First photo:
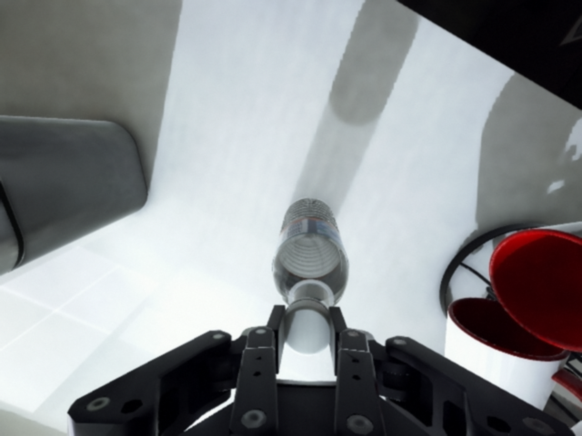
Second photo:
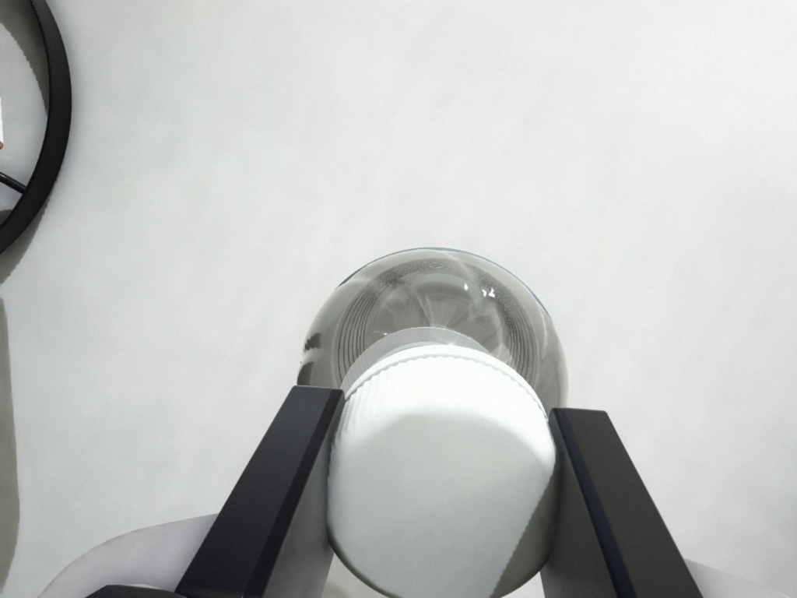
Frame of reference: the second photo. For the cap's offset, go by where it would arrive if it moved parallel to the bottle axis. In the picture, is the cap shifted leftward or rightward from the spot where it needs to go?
It's shifted rightward.
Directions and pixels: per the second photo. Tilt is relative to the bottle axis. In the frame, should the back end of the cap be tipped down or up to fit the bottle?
up
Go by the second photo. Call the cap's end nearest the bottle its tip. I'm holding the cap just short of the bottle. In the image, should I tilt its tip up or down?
Down
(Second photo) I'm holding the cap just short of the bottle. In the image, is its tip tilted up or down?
Up
